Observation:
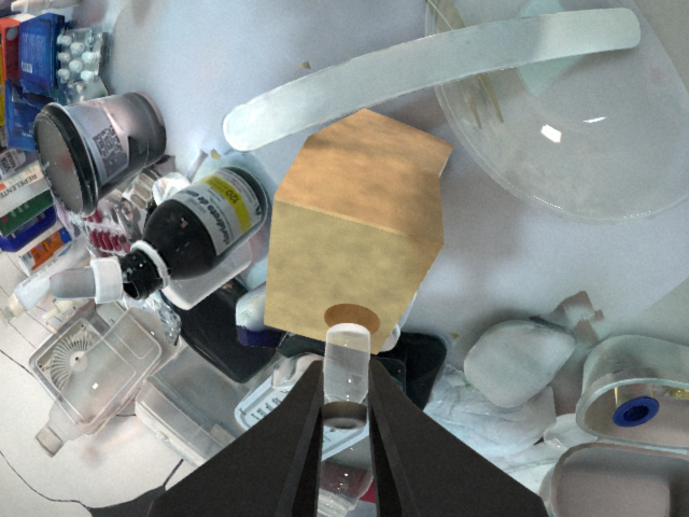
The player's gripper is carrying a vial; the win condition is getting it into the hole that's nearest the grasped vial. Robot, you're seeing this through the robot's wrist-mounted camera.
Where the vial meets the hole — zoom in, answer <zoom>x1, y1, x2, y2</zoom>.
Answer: <zoom>280, 280, 460, 460</zoom>
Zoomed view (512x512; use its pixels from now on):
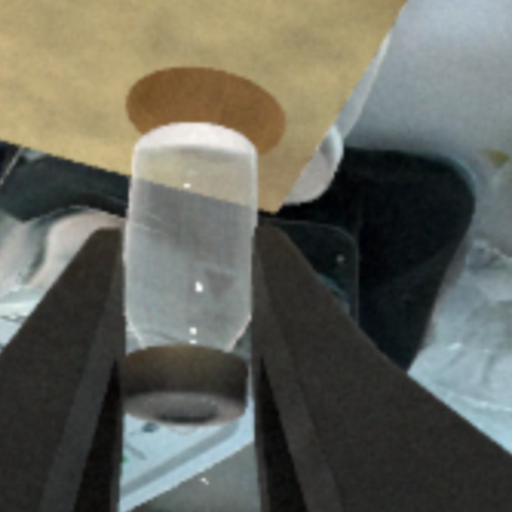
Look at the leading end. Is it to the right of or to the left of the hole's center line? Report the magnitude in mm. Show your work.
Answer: Leading end at (195, 157), hole at (205, 117)
Gap along the axis ≈ 6.4 mm
Pushed straight in, it lands at (203, 117)
Its miss has a component of 2.1 px to the left
Scale that way ≈ 7.53 px/mm
Offset = 2.1 / 7.53 = 0.3 mm
Answer: 0.3 mm left
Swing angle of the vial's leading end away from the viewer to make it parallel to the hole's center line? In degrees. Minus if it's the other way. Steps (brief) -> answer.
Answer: If it were straight, the vial would be seen about 58° from end-on
It's seen about 57° from end-on
Its rear end leans 58 - 57 = 1° toward the viewer, so its leading end points away from the viewer
Answer: -1
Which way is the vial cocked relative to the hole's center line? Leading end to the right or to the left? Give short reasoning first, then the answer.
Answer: Leading end at (195, 157)
30 mm back along its center line: (184, 375)
If it were straight, that would be at (153, 372)
The difference has a component of 31.4 px to the right
At about 8.84 px/mm, that's 31.4 / 8.84 = 3.6 mm
Its rear end leans asin(3.6 / 30) = 7° that way, so its leading end points to the left
Answer: left
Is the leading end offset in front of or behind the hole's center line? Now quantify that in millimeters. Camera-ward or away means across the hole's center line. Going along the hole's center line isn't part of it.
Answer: 0.1 mm behind
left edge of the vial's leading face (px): (133, 151)
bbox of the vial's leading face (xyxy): [133, 122, 257, 188]
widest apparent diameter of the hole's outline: 162 px
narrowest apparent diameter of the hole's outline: 92 px
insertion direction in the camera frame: [0.17, -0.70, 0.70]
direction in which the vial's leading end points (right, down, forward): [0.05, -0.71, 0.71]
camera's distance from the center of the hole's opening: 13.4 cm
